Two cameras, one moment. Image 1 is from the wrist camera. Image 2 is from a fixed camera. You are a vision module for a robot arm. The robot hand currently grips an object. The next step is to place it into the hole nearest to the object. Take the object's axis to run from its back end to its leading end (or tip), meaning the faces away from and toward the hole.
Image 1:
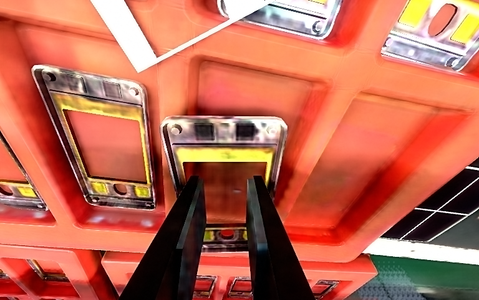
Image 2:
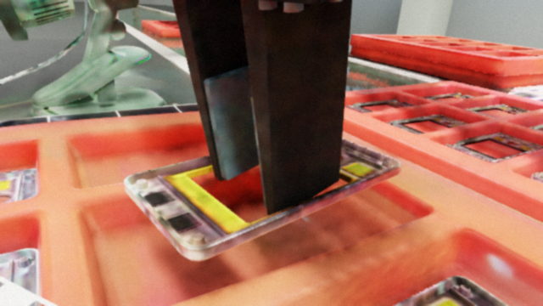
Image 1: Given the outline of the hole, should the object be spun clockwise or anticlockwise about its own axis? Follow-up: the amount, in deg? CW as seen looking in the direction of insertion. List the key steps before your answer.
Across its leading end, its midline runs from (180, 199) to (271, 198)
Matched to the hole, that would run from (180, 194) to (270, 203)
So it's rolled about 9° anticlockwise
Final answer: clockwise, 9 degrees
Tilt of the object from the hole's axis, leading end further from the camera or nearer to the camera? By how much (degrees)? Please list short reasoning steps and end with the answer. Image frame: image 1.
Leading end at (226, 198)
10 mm back along its center line: (226, 214)
If it were straight, that would be at (226, 214)
The difference has a component of 0.0 px further from the camera
At about 1.29 px/mm, that's 0.0 / 1.29 = 0.0 mm
Its back end leans asin(0.0 / 10) = 0° that way
Final answer: 0 degrees
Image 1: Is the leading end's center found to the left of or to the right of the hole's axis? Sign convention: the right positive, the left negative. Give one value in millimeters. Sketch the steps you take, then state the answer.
Leading end at (226, 198), hole at (237, 179)
Gap along the axis ≈ 14.7 mm
Pushed straight in, it lands at (227, 179)
Its miss has a component of 10.0 px to the left
Scale that way ≈ 1.63 px/mm
Offset = 10.0 / 1.63 = 6.1 mm
Final answer: -6.1
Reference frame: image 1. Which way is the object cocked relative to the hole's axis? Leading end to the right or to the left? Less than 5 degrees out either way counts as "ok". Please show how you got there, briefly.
Leading end at (226, 198)
10 mm back along its center line: (226, 214)
If it were straight, that would be at (226, 214)
The difference has a component of 0.0 px to the left
At about 2.04 px/mm, that's 0.0 / 2.04 = 0.0 mm
Its back end leans asin(0.0 / 10) = 0° that way
Final answer: ok
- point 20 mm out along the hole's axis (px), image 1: (238, 206)
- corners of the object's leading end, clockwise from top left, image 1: (160, 113), (286, 115), (262, 244), (192, 246)
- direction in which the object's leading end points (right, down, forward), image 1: [-0.03, -0.55, 0.84]
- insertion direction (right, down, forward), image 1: [-0.03, -0.55, 0.84]
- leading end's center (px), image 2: (275, 181)
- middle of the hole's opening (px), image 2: (263, 208)
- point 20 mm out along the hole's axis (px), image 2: (265, 162)
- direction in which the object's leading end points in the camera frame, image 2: [-0.06, 0.92, 0.39]
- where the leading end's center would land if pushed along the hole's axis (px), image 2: (273, 215)
